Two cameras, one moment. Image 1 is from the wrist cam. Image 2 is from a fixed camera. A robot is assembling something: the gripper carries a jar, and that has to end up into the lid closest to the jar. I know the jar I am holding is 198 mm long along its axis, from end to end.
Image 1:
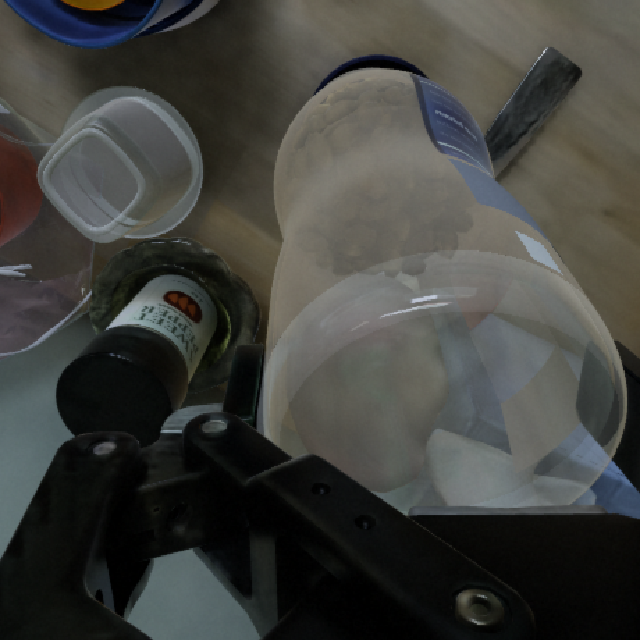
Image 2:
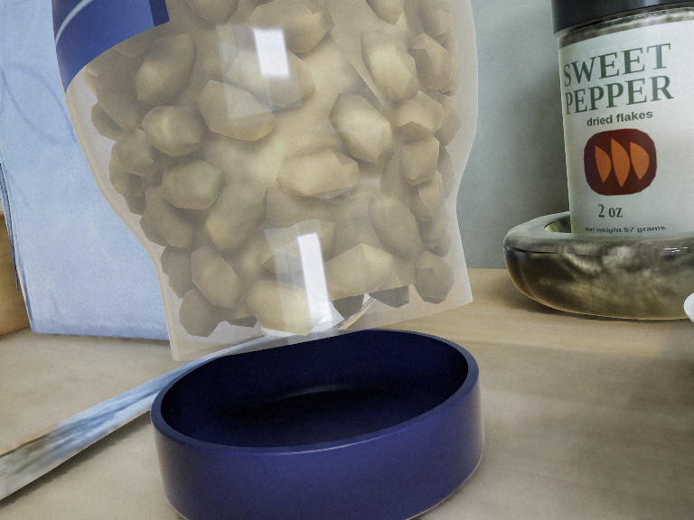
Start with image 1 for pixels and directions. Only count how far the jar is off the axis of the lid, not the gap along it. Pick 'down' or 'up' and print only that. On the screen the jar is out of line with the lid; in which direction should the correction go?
up

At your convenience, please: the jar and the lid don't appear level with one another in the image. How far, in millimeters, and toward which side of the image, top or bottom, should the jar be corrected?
Toward the top, 1.7 mm

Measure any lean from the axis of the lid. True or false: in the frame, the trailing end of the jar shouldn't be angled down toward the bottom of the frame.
True

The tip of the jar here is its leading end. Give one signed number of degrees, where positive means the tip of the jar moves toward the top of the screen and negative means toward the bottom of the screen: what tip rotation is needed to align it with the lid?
-13.3

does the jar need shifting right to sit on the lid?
yes

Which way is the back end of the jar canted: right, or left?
It's canted right.
